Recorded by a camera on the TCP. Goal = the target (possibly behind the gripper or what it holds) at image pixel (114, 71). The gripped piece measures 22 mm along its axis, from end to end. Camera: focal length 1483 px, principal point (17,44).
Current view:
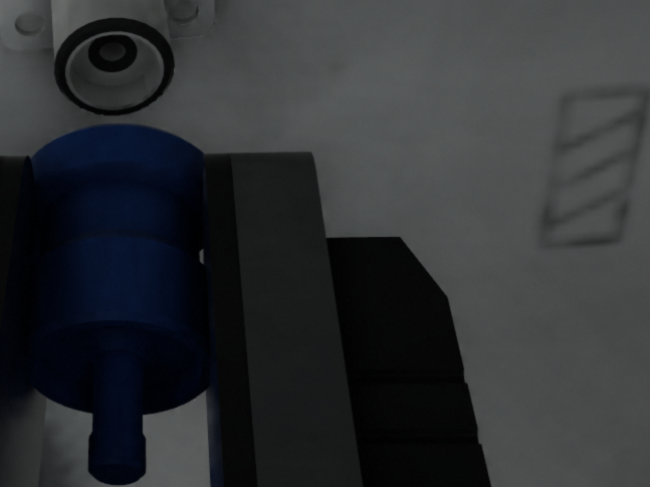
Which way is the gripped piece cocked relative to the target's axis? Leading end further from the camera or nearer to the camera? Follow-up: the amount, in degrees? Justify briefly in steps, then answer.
Leading end at (120,182)
20 mm back along its center line: (117,449)
If it were straight, that would be at (143,409)
The difference has a component of 44.6 px further from the camera
At about 11.11 px/mm, that's 44.6 / 11.11 = 4.0 mm
Its back end leans asin(4.0 / 20) = 12° that way, so its leading end points nearer to the camera
Answer: Nearer, 12°

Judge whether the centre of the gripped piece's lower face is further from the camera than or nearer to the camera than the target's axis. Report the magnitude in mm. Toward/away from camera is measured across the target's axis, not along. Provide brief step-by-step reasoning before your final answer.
Leading end at (120,182), target at (114,71)
Gap along the axis ≈ 5.1 mm
Pushed straight on, it lands at (115,135)
Its miss has a component of 63.2 px further from the camera
Scale that way ≈ 11.09 px/mm
Offset = 63.2 / 11.09 = 5.7 mm
Answer: Further, 5.7 mm

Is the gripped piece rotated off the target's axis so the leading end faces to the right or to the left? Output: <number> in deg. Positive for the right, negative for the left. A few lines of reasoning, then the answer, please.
Leading end at (120,182)
20 mm back along its center line: (117,449)
If it were straight, that would be at (143,409)
The difference has a component of 30.9 px to the left
At about 16.93 px/mm, that's 30.9 / 16.93 = 1.8 mm
Its back end leans asin(1.8 / 20) = 5° that way, so its leading end points to the right
Answer: +5
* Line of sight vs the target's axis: 37°
